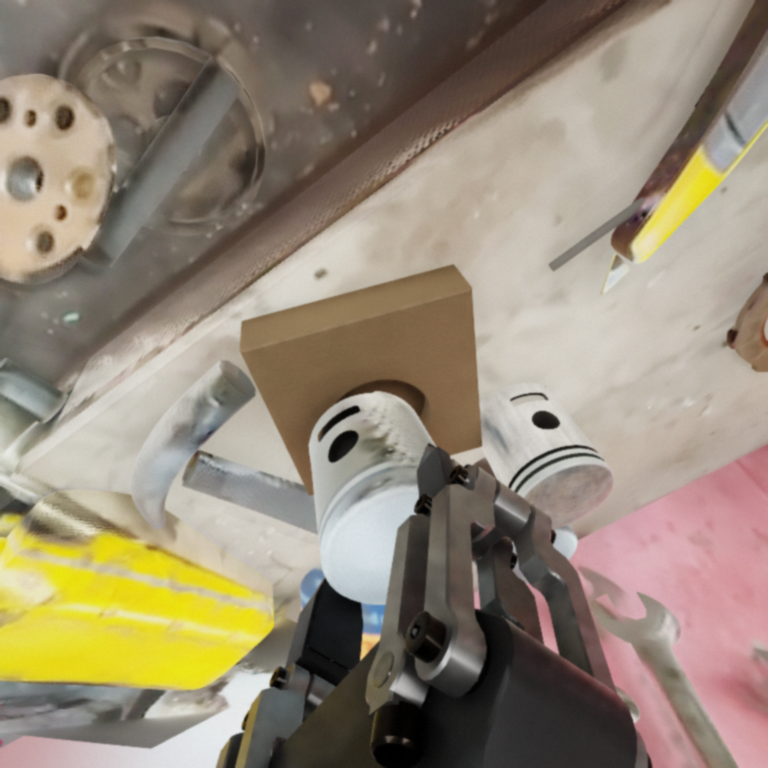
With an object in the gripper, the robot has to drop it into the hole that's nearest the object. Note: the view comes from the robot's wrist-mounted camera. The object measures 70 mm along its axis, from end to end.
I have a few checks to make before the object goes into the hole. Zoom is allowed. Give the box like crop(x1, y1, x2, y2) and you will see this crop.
crop(210, 270, 540, 600)
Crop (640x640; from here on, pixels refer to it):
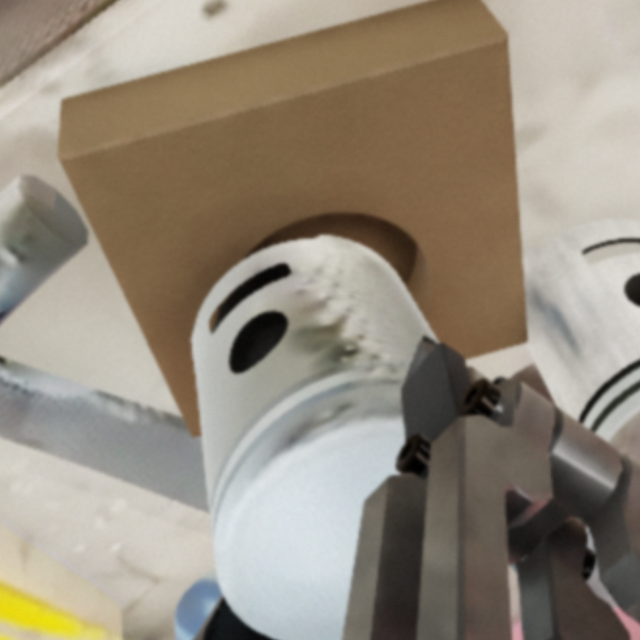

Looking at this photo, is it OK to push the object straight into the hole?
Not yet. Swing the object's tail end 3.0° to the left and 11.3° further from the camera, pivoting on its leading end. Shift the object 9 mm to the right and 11 mm further from the camera. Then guide it straight in.
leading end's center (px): (305, 335)
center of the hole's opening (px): (331, 296)
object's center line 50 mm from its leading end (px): (351, 472)
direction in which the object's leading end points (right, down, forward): [-0.21, -0.44, 0.87]
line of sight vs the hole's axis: 44.3°
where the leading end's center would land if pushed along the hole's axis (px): (291, 277)
